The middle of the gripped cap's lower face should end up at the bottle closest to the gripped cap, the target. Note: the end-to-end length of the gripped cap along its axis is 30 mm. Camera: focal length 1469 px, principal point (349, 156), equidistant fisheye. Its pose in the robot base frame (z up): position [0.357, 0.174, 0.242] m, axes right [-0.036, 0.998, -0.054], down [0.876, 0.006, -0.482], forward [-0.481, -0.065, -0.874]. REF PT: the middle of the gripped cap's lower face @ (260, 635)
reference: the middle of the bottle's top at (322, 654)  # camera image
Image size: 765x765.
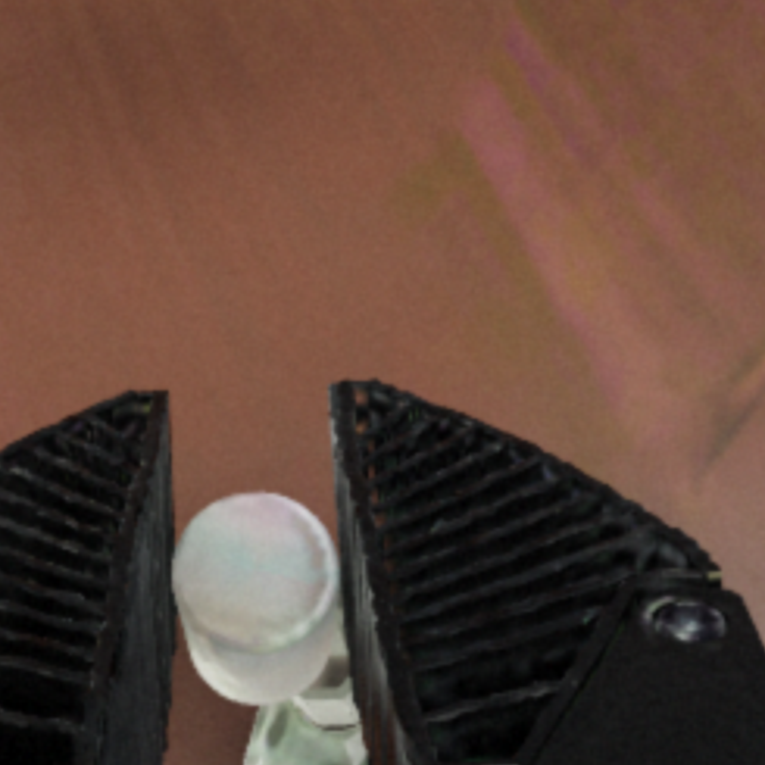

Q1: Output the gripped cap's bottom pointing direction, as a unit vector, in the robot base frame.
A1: [0.04, -0.10, -0.99]
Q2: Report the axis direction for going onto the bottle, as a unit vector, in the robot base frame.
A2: [0.00, 0.00, -1.00]
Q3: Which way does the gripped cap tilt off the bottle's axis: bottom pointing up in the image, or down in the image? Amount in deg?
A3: 2 deg down
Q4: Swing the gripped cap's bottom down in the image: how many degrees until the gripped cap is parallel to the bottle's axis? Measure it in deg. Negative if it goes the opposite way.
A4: -2
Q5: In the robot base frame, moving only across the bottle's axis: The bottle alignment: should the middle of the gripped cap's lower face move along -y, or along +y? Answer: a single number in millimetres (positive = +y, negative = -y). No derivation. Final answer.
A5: 6
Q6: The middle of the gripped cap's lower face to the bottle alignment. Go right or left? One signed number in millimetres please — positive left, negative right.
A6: -6
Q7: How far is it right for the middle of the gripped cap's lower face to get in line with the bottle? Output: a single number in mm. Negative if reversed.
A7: 6
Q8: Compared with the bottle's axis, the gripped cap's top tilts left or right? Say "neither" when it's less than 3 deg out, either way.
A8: right
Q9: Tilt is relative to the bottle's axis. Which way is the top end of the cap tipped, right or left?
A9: It's tipped right.
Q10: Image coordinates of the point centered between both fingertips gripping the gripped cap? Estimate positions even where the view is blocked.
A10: (253, 498)
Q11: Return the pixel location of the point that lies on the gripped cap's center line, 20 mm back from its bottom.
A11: (257, 593)
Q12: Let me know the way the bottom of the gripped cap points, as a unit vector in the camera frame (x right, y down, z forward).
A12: [-0.04, 0.51, 0.86]
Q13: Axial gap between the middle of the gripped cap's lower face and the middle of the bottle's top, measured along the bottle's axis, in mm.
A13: Unclear when looking along the axis: roughly 10 to 29 mm. A look from the side would help.
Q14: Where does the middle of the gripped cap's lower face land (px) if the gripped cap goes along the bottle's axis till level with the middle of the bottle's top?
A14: (272, 655)
